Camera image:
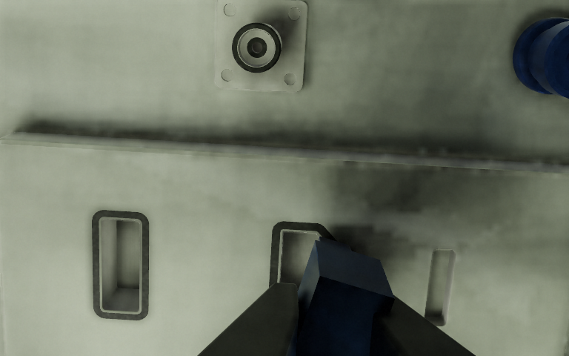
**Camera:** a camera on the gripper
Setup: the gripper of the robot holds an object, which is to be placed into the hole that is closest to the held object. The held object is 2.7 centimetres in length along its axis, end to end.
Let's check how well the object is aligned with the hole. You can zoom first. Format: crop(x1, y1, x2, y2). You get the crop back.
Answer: crop(210, 126, 440, 356)
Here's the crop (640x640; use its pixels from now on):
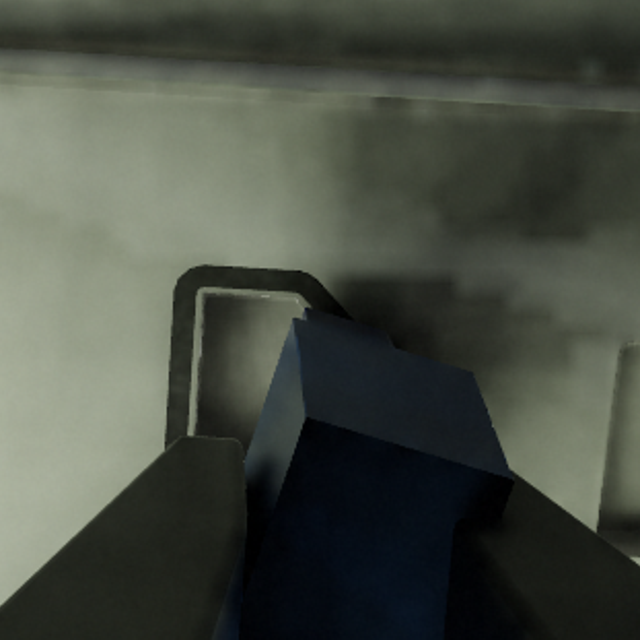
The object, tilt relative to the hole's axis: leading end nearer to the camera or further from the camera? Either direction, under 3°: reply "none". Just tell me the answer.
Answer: none
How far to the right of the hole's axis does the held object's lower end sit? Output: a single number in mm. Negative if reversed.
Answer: 4.1
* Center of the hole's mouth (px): (264, 420)
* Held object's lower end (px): (322, 430)
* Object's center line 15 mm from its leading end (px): (336, 523)
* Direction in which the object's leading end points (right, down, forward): [0.00, -0.23, 0.97]
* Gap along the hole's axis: 2.4 mm
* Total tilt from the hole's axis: 1°
